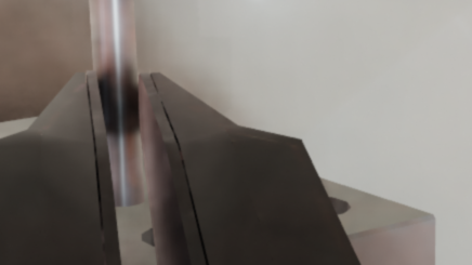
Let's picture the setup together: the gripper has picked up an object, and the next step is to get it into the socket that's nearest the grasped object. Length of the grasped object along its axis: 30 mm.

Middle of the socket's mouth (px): (180, 235)
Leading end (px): (123, 201)
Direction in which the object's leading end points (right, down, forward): [0.07, 0.98, 0.17]
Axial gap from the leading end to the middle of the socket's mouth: 4.2 mm
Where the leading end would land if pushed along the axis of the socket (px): (124, 233)
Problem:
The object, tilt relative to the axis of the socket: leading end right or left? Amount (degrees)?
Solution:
0°
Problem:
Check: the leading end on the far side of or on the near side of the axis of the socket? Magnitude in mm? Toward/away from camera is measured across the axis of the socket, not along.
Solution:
Far side, 1.8 mm
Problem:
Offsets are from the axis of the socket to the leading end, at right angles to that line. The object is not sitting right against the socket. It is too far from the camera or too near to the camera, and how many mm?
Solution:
Too far from the camera, by 1.8 mm.
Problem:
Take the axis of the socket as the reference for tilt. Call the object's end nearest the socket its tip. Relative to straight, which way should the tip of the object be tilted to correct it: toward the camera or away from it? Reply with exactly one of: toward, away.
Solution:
away
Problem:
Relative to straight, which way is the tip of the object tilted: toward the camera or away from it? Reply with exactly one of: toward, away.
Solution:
toward
